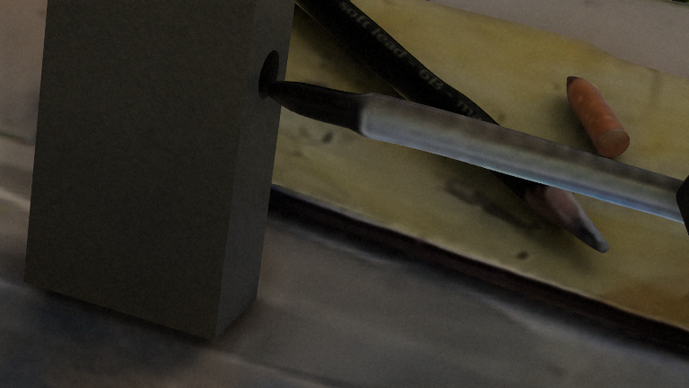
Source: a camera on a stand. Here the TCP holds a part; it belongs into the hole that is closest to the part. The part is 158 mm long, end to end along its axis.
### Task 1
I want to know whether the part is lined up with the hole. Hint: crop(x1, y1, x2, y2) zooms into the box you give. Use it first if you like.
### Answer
crop(220, 0, 420, 200)
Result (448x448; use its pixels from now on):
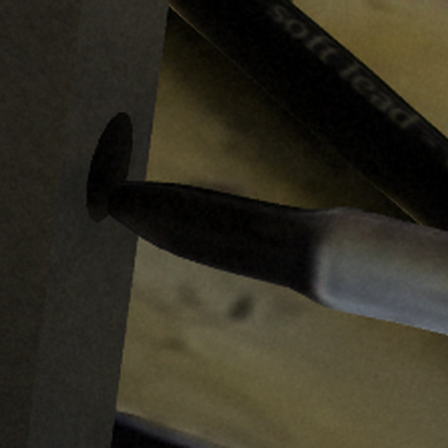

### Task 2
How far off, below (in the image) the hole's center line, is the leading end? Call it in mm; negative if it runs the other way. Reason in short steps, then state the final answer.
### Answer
Leading end at (112, 198), hole at (109, 168)
Gap along the axis ≈ 1.7 mm
Pushed straight in, it lands at (96, 193)
Its miss has a component of 28.2 px down in the image
Scale that way ≈ 10.29 px/mm
Offset = 28.2 / 10.29 = 2.7 mm
Answer: +2.7

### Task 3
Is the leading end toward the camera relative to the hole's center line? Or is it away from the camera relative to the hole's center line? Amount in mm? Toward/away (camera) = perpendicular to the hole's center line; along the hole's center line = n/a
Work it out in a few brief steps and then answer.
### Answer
Leading end at (112, 198), hole at (109, 168)
Gap along the axis ≈ 1.7 mm
Pushed straight in, it lands at (96, 193)
Its miss has a component of 5.6 px toward the camera
Scale that way ≈ 3.4 px/mm
Offset = 5.6 / 3.4 = 1.6 mm
Answer: toward, 1.6 mm

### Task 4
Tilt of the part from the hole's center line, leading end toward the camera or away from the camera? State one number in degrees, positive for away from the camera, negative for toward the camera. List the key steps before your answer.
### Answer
If it were straight, the part would be seen about 71° from end-on
It's seen about 70° from end-on
Its rear end leans 71 - 70 = 1° toward the camera, so its leading end points away from the camera
Answer: +1
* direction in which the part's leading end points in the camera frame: [-0.92, -0.26, 0.30]
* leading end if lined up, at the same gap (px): (125, 172)
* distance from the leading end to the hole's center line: 3.2 mm
